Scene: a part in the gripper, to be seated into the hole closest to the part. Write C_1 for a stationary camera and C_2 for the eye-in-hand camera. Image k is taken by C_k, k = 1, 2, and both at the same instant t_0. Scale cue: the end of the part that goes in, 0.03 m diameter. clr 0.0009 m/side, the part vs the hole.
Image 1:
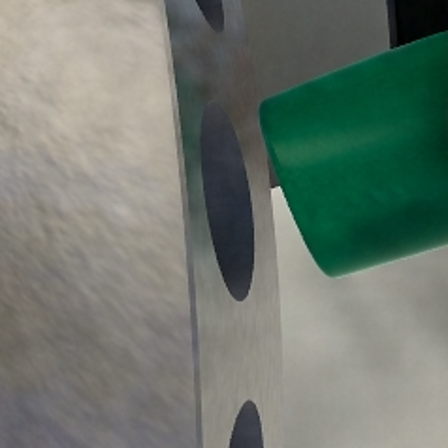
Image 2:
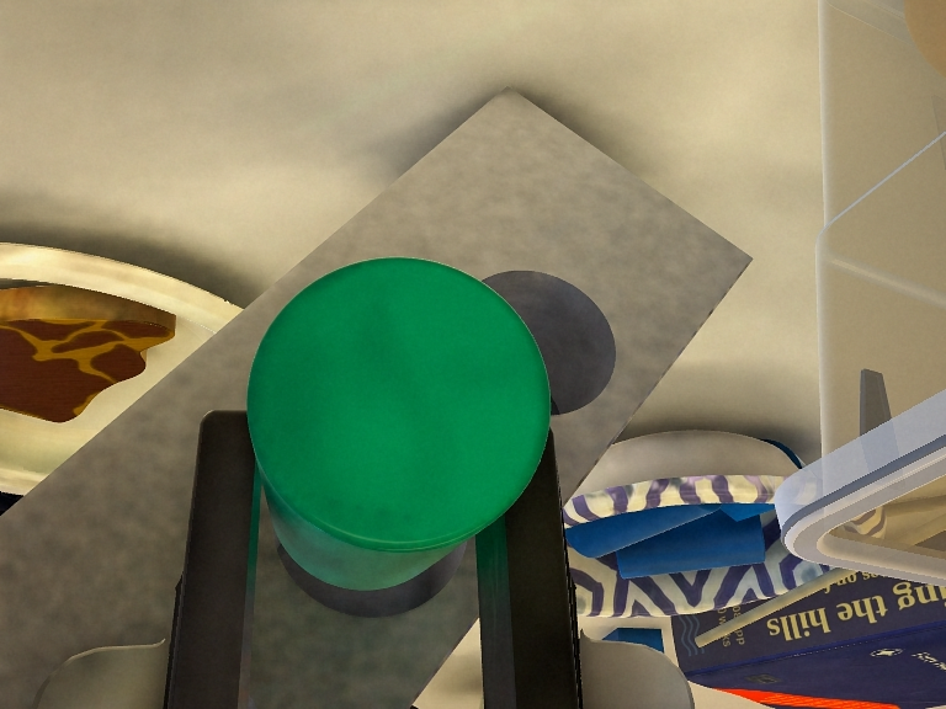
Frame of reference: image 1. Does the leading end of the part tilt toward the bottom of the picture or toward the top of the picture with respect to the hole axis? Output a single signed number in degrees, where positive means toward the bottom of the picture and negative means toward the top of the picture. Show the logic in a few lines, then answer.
Leading end at x=297, y=189
20 mm back along its center line: x=416, y=147
If it were straight, that would be at x=423, y=180
The difference has a component of 33.5 px toward the top of the picture
At about 6.7 px/mm, that's 33.5 / 6.7 = 5.0 mm
Its tail end leans asin(5.0 / 20) = 14° that way, so its leading end points toward the bottom of the picture
Answer: 14
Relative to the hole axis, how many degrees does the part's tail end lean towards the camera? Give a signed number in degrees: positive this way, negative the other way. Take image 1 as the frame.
4
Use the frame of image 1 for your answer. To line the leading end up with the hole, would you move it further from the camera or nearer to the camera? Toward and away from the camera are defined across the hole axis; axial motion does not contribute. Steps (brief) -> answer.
Image 1: leading end at x=297, y=189, hole at x=232, y=200
Image 2: leading end at x=366, y=491, hole at x=372, y=520
Let g be the gap along the axis, d the offset away from image 1's camera, and s the offset downward in image 1
s ≈ -0.6 mm
In image 1 it looks 10.5 mm out along the axis: 0.98 g + 0.22 d = 10.5
In image 2 it looks -2.3 mm across the axis (right is positive): -0.98 d + 0.18 s = -2.3
Solving: g = 10.2 mm, d = 2.2 mm
Answer: Nearer
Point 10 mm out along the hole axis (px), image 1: x=295, y=193
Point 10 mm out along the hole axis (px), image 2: x=380, y=496
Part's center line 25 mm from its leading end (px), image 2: x=377, y=463
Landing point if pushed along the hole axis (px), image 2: x=359, y=516
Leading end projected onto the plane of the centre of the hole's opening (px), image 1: x=234, y=196
